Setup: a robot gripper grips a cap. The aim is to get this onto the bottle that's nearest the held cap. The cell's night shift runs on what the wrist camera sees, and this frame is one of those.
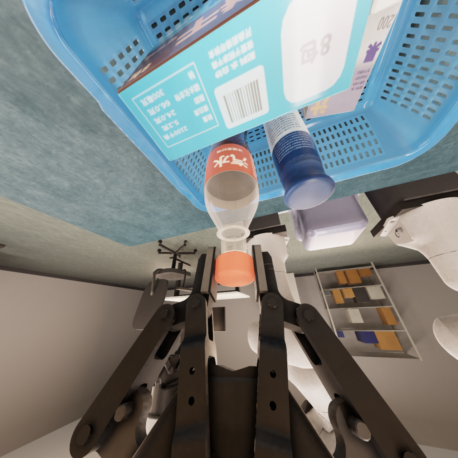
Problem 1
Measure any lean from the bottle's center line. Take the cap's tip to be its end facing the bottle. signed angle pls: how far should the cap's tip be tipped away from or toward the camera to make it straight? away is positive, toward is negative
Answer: -10.7°
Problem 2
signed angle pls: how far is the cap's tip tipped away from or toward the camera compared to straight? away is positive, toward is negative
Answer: +10.7°
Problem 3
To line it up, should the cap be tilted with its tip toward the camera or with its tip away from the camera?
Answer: Tilt it 10.7° with its tip toward the camera.
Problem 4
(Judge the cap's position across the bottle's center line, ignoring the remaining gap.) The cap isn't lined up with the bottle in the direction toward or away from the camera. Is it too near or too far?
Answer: Too near
